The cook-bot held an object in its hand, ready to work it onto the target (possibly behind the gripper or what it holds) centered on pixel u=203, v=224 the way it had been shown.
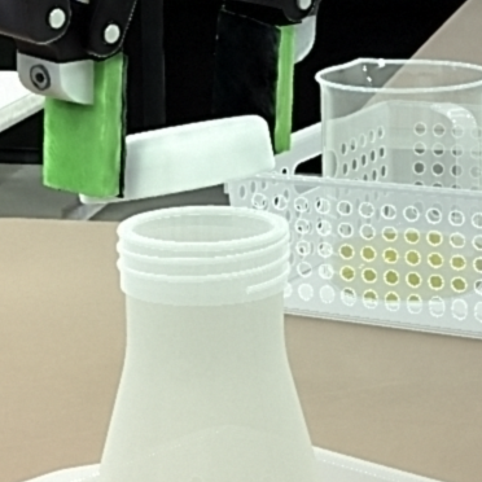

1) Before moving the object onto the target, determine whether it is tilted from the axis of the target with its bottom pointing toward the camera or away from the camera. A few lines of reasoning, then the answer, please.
If it were straight, the object would be seen about 78° from end-on
It's seen about 86° from end-on
Its rear end leans 86 - 78 = 8° away from the camera, so its bottom points toward the camera
Answer: toward

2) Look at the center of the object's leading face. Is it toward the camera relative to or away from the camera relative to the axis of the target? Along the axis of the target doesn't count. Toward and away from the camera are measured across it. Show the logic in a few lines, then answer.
Bottom at (178, 185), target at (203, 224)
Gap along the axis ≈ 8.2 mm
Pushed straight on, it lands at (179, 215)
Its miss has a component of 9.3 px away from the camera
Scale that way ≈ 0.87 px/mm
Offset = 9.3 / 0.87 = 10.7 mm
Answer: away

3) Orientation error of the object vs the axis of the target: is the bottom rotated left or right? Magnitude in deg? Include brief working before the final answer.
Bottom at (178, 185)
10 mm back along its center line: (171, 148)
If it were straight, that would be at (177, 148)
The difference has a component of 5.9 px left
At about 3.75 px/mm, that's 5.9 / 3.75 = 1.6 mm
Its rear end leans asin(1.6 / 10) = 9° that way, so its bottom points right
Answer: right, 9°

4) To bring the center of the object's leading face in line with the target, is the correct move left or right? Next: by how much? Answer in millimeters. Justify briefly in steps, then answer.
Bottom at (178, 185), target at (203, 224)
Gap along the axis ≈ 8.2 mm
Pushed straight on, it lands at (179, 215)
Its miss has a component of 23.8 px left
Scale that way ≈ 3.77 px/mm
Offset = 23.8 / 3.77 = 6.3 mm
Answer: right, 6.3 mm

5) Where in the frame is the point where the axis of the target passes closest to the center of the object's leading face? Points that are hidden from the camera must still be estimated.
(202, 193)
